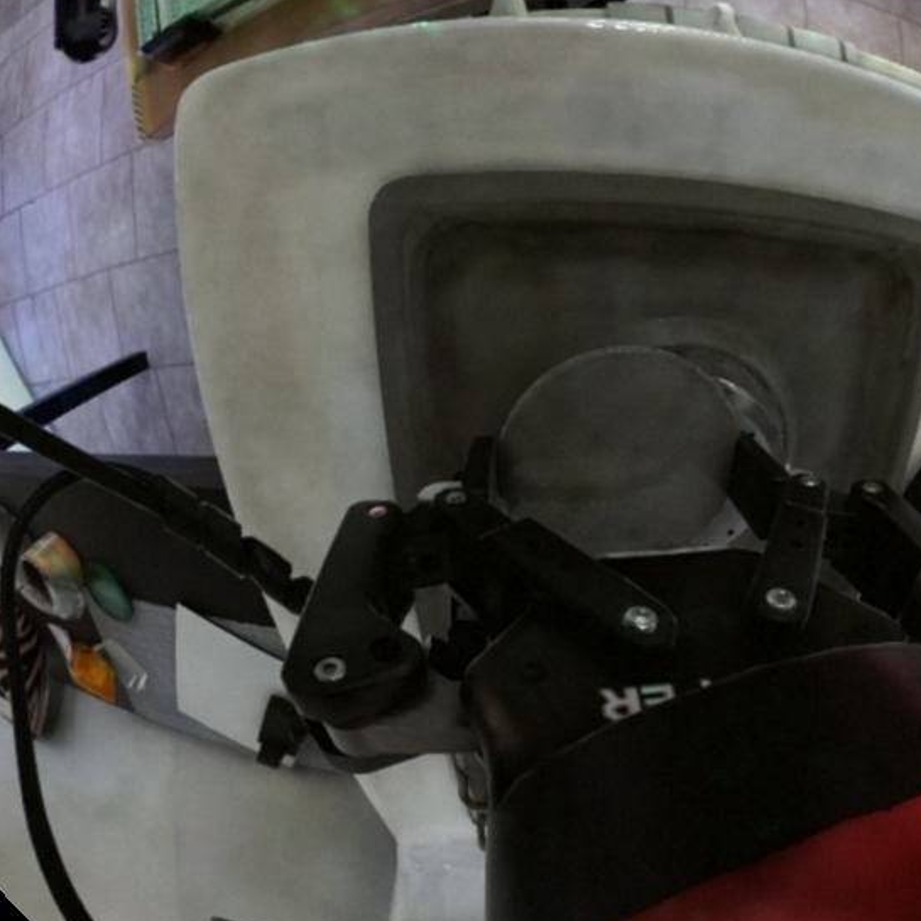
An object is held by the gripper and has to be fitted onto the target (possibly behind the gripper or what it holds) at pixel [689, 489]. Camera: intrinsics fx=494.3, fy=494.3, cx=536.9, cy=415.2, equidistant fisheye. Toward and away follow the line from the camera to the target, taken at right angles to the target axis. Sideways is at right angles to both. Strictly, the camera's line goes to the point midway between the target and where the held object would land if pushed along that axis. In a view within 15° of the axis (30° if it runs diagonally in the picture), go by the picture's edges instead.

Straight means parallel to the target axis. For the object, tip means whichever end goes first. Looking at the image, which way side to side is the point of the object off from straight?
Left
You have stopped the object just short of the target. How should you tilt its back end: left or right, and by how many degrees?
Left, 2°
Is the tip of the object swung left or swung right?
It's swung left.
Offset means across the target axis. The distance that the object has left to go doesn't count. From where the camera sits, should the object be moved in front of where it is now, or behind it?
behind
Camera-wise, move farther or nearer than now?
Farther
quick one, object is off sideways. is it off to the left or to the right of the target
to the left
